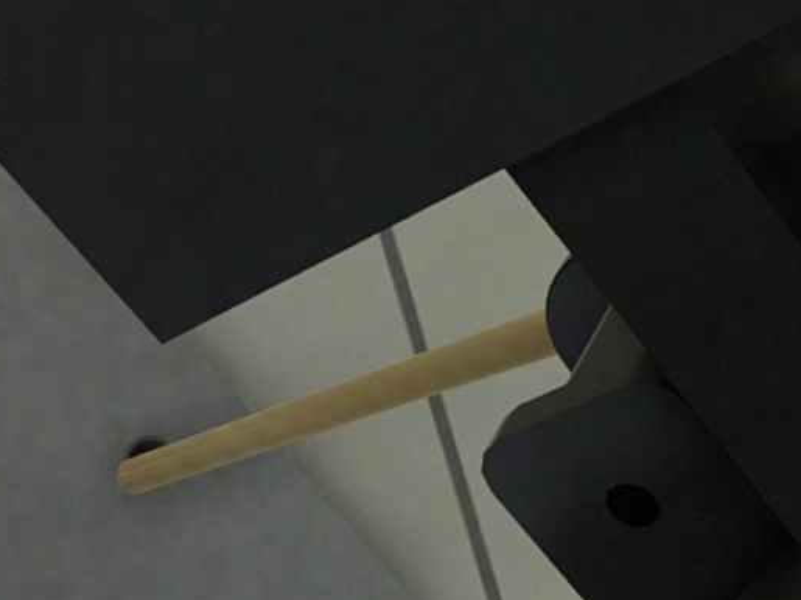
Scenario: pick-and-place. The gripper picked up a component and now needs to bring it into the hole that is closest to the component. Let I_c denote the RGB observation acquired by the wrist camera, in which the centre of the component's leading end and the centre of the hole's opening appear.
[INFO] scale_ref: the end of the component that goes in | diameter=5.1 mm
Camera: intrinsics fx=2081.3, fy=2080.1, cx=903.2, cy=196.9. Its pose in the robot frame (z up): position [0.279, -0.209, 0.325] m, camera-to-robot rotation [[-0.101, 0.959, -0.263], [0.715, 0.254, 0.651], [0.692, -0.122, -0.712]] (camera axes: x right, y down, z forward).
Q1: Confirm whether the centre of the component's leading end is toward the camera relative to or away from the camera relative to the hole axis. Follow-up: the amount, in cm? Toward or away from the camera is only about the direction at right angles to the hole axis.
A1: toward, 0.7 cm
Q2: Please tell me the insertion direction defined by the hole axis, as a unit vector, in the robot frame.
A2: [0.00, 0.00, -1.00]
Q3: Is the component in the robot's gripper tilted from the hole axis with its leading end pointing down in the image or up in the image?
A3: down
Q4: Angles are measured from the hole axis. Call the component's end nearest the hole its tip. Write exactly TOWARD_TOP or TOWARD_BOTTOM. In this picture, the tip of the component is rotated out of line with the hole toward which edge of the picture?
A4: TOWARD_BOTTOM
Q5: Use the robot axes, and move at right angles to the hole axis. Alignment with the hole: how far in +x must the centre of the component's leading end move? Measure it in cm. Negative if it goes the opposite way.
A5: -0.4
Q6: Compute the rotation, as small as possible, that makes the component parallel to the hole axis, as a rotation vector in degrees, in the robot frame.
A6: [6, 11, 0]
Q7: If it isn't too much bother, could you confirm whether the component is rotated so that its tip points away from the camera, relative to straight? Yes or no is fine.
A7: No
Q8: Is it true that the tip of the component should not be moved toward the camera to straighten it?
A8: Yes
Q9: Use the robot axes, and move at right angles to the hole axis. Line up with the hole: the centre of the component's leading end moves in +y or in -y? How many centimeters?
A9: +y, 0.6 cm
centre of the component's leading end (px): [130, 477]
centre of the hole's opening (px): [149, 462]
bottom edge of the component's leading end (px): [132, 495]
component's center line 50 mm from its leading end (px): [345, 402]
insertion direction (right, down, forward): [-0.69, 0.12, 0.71]
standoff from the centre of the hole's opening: 1.0 cm
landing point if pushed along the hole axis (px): [102, 479]
